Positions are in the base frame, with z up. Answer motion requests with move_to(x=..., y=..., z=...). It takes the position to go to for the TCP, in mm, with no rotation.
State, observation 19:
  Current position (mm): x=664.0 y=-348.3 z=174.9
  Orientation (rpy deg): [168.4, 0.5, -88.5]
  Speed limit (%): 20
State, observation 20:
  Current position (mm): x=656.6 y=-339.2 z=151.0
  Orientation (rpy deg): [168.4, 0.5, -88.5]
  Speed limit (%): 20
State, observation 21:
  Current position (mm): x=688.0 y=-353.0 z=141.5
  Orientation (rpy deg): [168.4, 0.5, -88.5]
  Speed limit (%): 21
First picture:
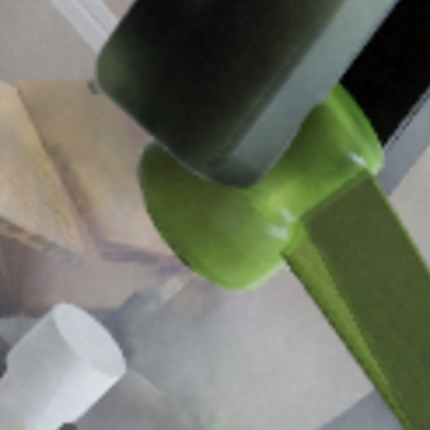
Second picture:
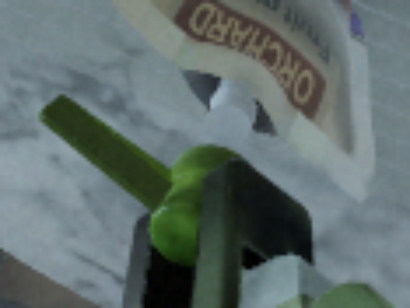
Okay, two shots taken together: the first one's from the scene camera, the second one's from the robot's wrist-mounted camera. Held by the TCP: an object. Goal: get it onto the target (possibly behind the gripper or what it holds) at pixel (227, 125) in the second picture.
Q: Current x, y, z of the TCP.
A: x=688.0 y=-353.0 z=141.5
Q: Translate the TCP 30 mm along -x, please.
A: move_to(x=658.0, y=-353.0, z=141.5)
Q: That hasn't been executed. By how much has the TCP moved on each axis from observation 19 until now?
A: x=24.0 y=-4.7 z=-33.4
